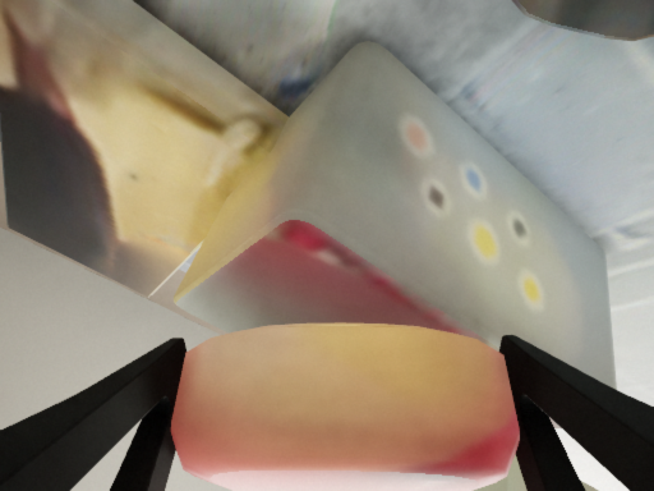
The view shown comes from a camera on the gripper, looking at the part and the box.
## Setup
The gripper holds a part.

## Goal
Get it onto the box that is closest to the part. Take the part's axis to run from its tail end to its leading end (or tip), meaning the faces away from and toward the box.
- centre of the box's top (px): (377, 361)
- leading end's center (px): (342, 401)
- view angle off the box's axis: 71°
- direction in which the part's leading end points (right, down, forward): [0.02, -0.83, 0.55]
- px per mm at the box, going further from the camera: 0.9
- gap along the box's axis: 17 mm
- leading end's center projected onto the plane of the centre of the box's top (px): (354, 355)
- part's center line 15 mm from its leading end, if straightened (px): (331, 445)

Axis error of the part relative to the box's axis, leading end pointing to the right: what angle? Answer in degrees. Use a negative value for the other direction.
-15

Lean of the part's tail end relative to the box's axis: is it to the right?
yes

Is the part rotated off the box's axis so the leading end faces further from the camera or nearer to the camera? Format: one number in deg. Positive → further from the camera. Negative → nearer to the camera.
0
